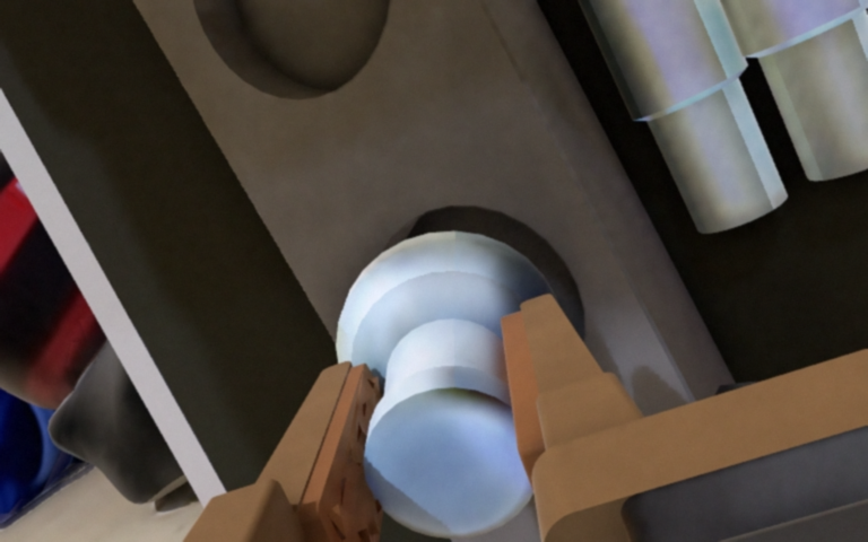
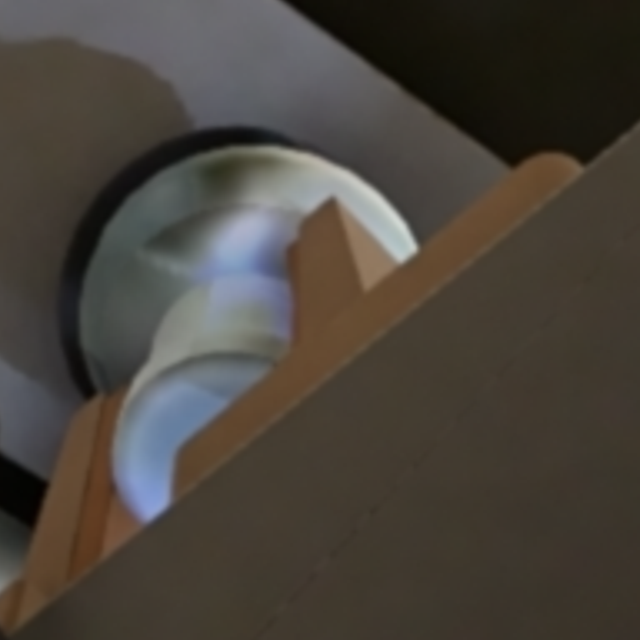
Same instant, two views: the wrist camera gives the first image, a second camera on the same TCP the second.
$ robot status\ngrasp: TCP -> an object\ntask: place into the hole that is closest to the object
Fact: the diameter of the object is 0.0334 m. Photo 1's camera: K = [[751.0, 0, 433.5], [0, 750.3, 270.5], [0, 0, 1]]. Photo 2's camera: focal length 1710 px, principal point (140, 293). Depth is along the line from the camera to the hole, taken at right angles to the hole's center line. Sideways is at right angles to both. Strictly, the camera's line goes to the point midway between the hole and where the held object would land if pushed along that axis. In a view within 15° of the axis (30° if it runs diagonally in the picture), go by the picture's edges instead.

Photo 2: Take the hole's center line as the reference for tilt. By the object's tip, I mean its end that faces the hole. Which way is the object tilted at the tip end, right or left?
Right
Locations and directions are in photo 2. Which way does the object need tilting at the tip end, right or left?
Left
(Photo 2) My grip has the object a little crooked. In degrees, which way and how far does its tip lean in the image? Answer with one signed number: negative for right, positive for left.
-19°
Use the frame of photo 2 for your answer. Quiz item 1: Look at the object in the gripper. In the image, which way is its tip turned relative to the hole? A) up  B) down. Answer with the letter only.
A
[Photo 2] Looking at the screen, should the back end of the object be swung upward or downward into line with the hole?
upward
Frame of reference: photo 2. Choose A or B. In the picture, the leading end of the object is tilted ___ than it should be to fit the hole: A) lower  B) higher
B
